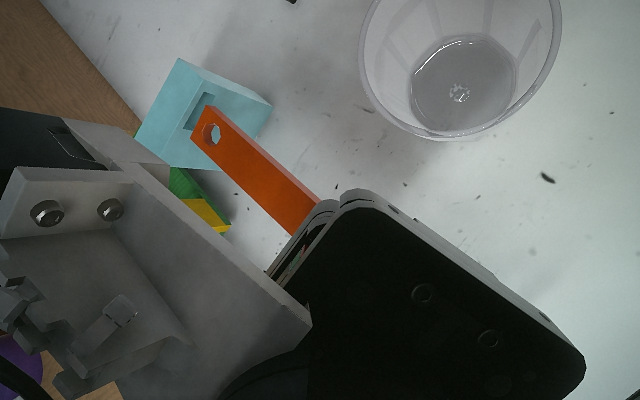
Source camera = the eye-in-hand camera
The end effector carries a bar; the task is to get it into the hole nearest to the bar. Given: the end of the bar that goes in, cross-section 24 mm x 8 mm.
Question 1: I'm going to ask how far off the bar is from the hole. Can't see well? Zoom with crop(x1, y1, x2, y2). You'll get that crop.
crop(120, 20, 310, 210)
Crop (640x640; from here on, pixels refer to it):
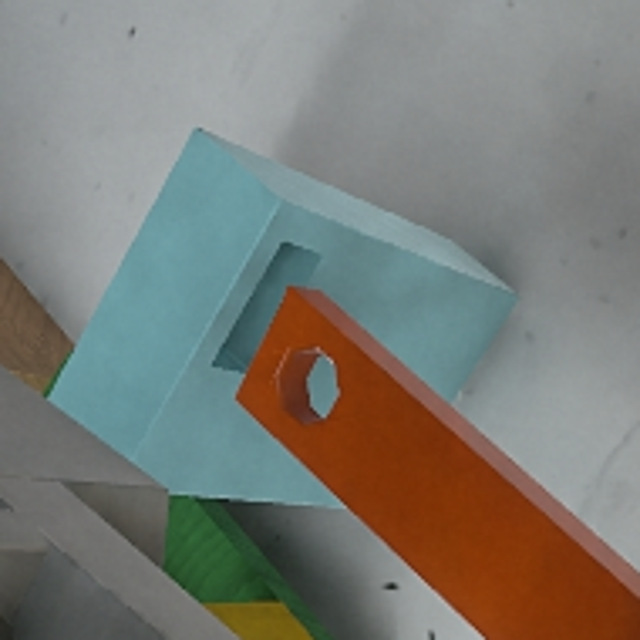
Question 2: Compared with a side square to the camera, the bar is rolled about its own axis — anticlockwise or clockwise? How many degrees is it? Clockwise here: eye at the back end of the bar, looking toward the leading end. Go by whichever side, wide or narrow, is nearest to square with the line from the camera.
26° anticlockwise
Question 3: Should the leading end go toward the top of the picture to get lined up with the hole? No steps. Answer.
Yes
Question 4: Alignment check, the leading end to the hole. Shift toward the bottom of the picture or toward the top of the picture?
Up
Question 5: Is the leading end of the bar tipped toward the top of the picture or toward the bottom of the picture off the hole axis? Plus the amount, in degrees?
0°
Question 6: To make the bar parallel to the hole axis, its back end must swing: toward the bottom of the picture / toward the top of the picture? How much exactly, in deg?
0°
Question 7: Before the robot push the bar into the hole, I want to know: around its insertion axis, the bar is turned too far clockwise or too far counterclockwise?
Too far counterclockwise
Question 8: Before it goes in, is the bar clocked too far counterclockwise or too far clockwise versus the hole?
counterclockwise
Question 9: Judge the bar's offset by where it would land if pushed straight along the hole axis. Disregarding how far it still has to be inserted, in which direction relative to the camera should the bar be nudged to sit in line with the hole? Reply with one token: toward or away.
away
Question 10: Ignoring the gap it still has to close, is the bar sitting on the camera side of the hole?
Yes
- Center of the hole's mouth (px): (267, 310)
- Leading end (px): (276, 344)
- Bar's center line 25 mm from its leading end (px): (366, 426)
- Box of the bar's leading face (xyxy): [232, 284, 321, 400]
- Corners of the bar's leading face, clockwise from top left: (288, 284), (321, 289), (265, 400), (232, 399)
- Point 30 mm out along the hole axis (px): (372, 404)
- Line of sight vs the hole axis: 52°
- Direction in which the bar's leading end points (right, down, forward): [-0.71, -0.63, 0.30]
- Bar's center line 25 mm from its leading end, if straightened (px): (367, 426)
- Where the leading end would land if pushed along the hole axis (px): (239, 310)
